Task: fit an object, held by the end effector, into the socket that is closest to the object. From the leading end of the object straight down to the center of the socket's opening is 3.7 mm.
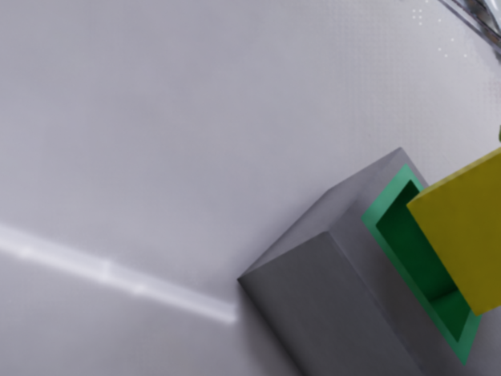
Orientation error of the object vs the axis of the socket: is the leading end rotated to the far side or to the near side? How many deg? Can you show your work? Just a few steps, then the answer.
Leading end at (446, 247)
10 mm back along its center line: (480, 230)
If it were straight, that would be at (479, 232)
The difference has a component of 2.9 px to the far side
At about 1.35 px/mm, that's 2.9 / 1.35 = 2.1 mm
Its tail end leans asin(2.1 / 10) = 12° that way, so its leading end points to the near side
=> 12 degrees to the near side
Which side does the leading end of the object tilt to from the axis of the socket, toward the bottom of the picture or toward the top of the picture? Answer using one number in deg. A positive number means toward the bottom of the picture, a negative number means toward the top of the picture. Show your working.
Leading end at (446, 247)
10 mm back along its center line: (480, 230)
If it were straight, that would be at (479, 232)
The difference has a component of 1.3 px toward the top of the picture
At about 3.95 px/mm, that's 1.3 / 3.95 = 0.3 mm
Its tail end leans asin(0.3 / 10) = 2° that way, so its leading end points toward the bottom of the picture
=> 2
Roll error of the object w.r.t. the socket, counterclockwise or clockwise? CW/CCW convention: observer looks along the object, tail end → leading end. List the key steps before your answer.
Across its leading end, its midline runs from (414, 197) to (479, 300)
Matched to the socket, that would run from (413, 198) to (479, 297)
So it's rolled about 8° clockwise
=> Clockwise
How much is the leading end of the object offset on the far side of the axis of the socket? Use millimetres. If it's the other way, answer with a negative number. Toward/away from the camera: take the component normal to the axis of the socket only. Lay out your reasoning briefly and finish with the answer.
Leading end at (446, 247), socket at (432, 254)
Gap along the axis ≈ 3.7 mm
Pushed straight in, it lands at (434, 253)
Its miss has a component of 2.9 px to the far side
Scale that way ≈ 1.52 px/mm
Offset = 2.9 / 1.52 = 1.9 mm
=> 1.9
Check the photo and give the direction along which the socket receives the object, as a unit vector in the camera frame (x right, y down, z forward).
[-0.65, 0.48, 0.59]
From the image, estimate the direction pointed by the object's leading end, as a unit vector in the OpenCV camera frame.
[-0.75, 0.51, 0.41]
